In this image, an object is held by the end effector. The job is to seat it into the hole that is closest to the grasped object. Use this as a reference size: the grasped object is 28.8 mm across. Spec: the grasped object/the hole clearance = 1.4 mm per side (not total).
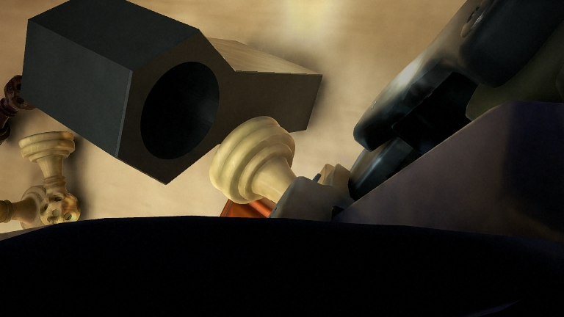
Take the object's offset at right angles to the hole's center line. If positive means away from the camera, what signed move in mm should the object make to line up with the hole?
-18.8 mm
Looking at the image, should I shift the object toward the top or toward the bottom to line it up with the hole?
Shift it toward the top of the image.
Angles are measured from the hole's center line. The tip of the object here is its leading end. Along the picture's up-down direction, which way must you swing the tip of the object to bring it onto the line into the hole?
Downward
